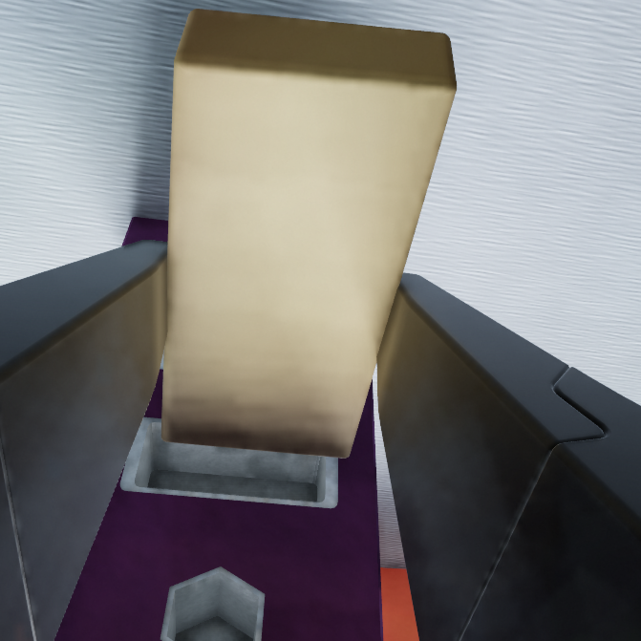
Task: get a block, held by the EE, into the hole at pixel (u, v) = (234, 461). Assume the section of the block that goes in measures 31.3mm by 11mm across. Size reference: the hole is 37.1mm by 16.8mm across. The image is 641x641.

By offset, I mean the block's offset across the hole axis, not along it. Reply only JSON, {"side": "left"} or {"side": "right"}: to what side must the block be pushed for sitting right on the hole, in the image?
{"side": "left"}
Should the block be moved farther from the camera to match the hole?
Yes
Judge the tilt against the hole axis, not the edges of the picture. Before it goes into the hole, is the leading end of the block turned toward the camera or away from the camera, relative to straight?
away
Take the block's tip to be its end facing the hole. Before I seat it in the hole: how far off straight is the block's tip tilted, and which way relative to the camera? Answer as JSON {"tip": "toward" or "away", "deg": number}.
{"tip": "away", "deg": 6.7}
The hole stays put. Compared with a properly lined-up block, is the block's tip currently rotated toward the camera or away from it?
The tip is rotated 6.7° away from the camera.
